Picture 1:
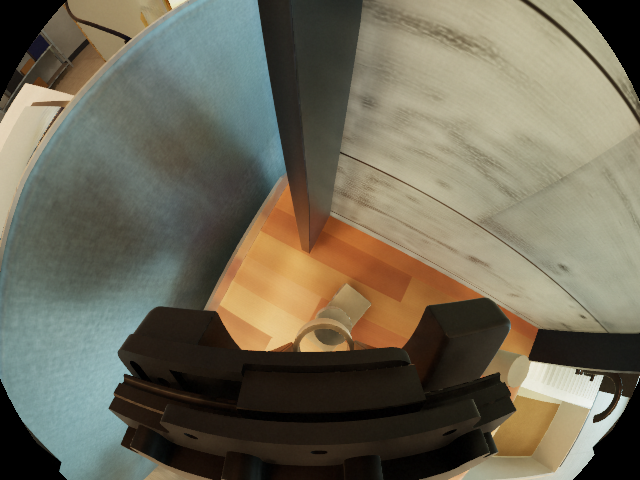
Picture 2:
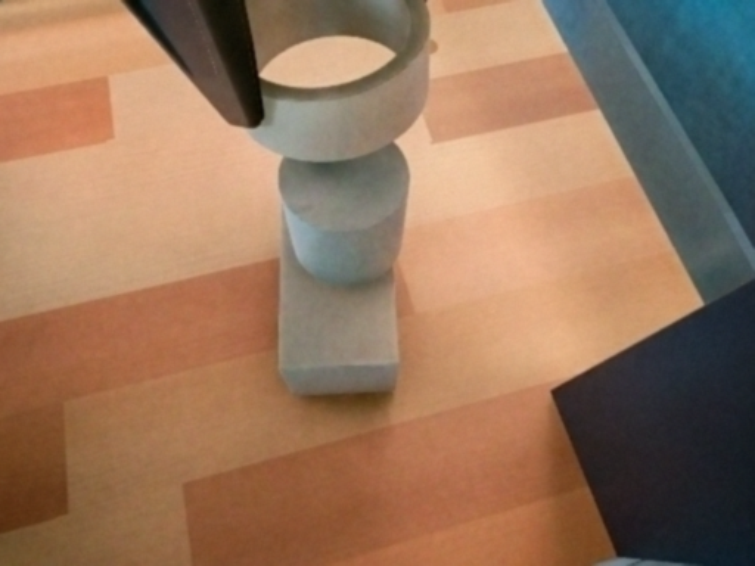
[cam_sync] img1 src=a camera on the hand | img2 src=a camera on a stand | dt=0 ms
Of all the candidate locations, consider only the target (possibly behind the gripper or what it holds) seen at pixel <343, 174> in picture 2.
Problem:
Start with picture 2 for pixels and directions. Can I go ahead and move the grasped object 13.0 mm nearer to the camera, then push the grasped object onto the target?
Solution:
Not yet. Swing the grasped object's back end 4° to the right and 6° nearer to the camera, pivoting on its leading end. Then make that move, and push it straight on.
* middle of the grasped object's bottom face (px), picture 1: [323, 345]
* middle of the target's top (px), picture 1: [332, 327]
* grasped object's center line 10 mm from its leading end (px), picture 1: [323, 350]
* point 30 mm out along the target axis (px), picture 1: [335, 334]
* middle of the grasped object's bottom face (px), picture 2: [331, 88]
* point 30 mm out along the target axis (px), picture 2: [337, 70]
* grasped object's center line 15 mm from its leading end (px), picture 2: [320, 24]
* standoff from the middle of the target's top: 12.0 mm
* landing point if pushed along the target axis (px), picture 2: [334, 127]
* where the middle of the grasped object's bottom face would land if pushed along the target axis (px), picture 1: [323, 341]
